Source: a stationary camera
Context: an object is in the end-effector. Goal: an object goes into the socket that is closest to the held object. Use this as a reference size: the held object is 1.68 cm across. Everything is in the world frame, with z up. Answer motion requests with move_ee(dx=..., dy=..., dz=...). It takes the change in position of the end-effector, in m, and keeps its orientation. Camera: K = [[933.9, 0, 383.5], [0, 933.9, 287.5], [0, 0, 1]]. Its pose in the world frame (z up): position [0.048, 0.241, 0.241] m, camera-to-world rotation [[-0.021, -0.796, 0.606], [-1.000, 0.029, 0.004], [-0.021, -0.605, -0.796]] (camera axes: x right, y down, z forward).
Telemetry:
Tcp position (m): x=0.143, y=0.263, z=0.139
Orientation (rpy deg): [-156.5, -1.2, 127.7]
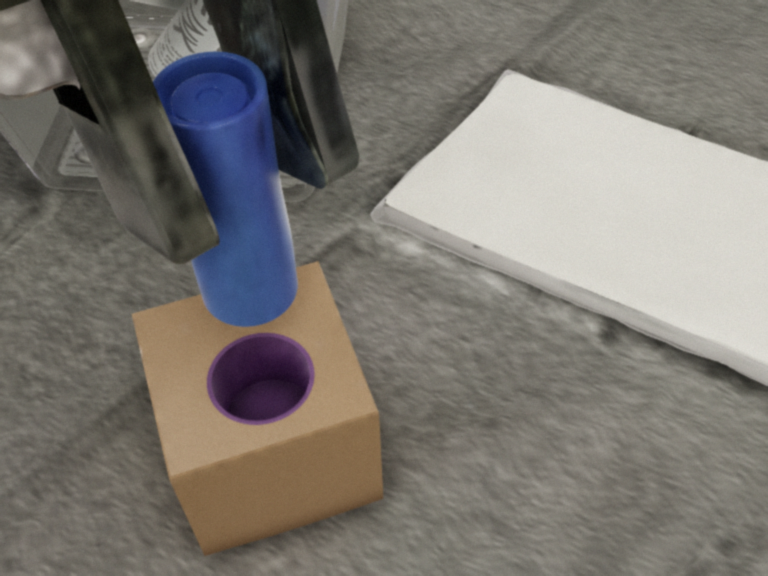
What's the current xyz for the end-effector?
x=0.143, y=0.263, z=0.139

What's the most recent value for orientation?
[-156.5, -1.2, 127.7]

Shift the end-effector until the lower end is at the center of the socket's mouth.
move_ee(dx=-0.001, dy=0.002, dz=-0.028)

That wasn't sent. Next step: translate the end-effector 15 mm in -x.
move_ee(dx=-0.015, dy=0.000, dz=0.000)
